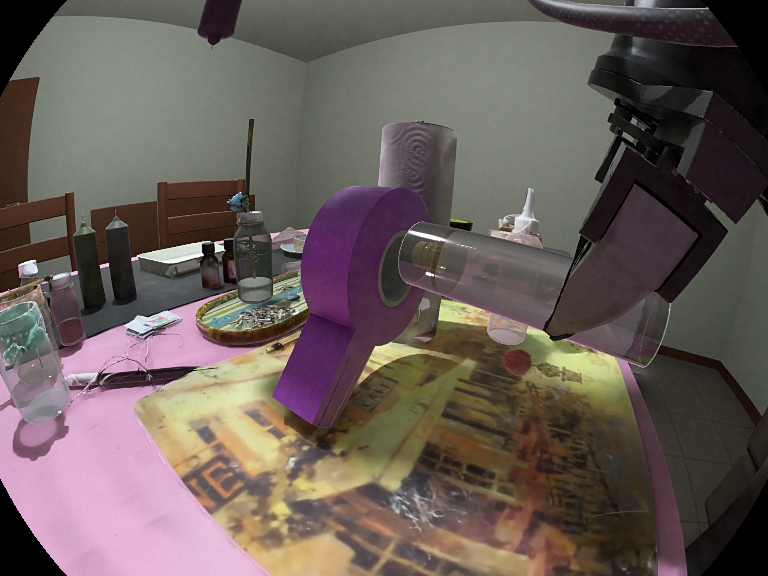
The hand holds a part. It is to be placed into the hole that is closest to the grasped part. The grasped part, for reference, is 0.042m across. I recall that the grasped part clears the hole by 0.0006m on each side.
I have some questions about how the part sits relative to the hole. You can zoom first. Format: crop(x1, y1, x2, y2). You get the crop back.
crop(350, 140, 600, 390)
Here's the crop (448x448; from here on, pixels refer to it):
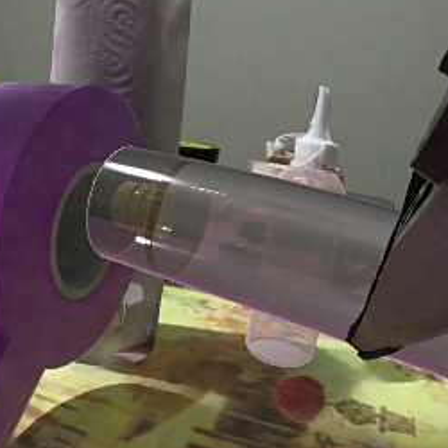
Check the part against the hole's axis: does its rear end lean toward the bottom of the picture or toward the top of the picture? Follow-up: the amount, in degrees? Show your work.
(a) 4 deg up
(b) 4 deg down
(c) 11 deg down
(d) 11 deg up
Leading end at (121, 203)
50 mm back along its center line: (248, 238)
If it were straight, that would be at (255, 229)
The difference has a component of 10.7 px toward the bottom of the picture
At about 3.07 px/mm, that's 10.7 / 3.07 = 3.5 mm
Its rear end leans asin(3.5 / 50) = 4° that way, so its leading end points toward the top of the picture
So: b
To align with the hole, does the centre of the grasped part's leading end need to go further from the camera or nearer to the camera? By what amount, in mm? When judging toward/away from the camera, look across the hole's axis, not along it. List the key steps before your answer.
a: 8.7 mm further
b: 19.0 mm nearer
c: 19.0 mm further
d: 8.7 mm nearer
Leading end at (121, 203), hole at (89, 231)
Gap along the axis ≈ 6.3 mm
Pushed straight in, it lands at (106, 200)
Its miss has a component of 11.1 px further from the camera
Scale that way ≈ 1.27 px/mm
Offset = 11.1 / 1.27 = 8.7 mm
So: d
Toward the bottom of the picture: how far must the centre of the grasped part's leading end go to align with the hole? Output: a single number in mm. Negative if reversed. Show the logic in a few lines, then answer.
Leading end at (121, 203), hole at (89, 231)
Gap along the axis ≈ 6.3 mm
Pushed straight in, it lands at (106, 200)
Its miss has a component of 33.8 px toward the top of the picture
Scale that way ≈ 2.74 px/mm
Offset = 33.8 / 2.74 = 12.3 mm
So: 12.3
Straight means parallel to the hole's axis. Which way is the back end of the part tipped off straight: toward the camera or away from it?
The back end is tipped toward the camera.
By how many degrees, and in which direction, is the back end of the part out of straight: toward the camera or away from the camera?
7°, toward the camera
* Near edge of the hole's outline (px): (58, 227)
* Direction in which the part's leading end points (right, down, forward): [-0.75, -0.28, 0.59]
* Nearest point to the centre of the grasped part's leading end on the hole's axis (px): (104, 234)
